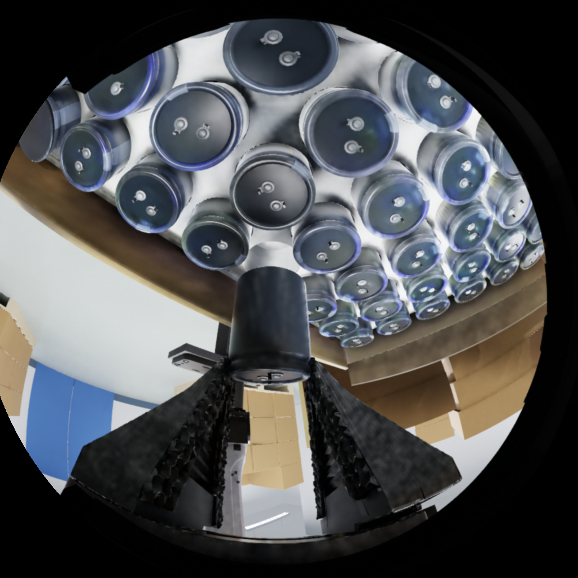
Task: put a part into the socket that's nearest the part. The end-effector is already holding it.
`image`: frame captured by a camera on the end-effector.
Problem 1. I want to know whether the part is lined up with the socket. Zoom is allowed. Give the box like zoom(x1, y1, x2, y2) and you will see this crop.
zoom(150, 160, 420, 430)
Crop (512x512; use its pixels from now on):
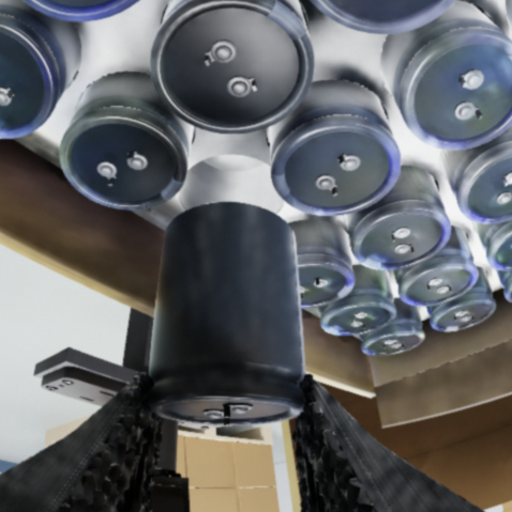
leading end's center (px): (229, 241)
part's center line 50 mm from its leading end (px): (227, 414)
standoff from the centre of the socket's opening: 31.5 mm
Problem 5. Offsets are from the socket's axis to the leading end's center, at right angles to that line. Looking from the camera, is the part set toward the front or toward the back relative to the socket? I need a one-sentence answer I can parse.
It is set toward the front.
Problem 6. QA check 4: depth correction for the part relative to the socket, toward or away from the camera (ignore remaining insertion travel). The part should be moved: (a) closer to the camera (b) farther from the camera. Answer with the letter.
b
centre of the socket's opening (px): (232, 195)
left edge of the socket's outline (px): (178, 193)
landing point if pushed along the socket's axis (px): (232, 167)
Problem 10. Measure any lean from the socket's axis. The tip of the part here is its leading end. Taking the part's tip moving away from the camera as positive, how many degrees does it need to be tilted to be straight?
2°
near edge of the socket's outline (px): (233, 155)
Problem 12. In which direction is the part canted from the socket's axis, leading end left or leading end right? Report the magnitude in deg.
0°
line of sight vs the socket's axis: 47°
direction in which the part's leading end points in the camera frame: [-0.03, -0.83, 0.56]
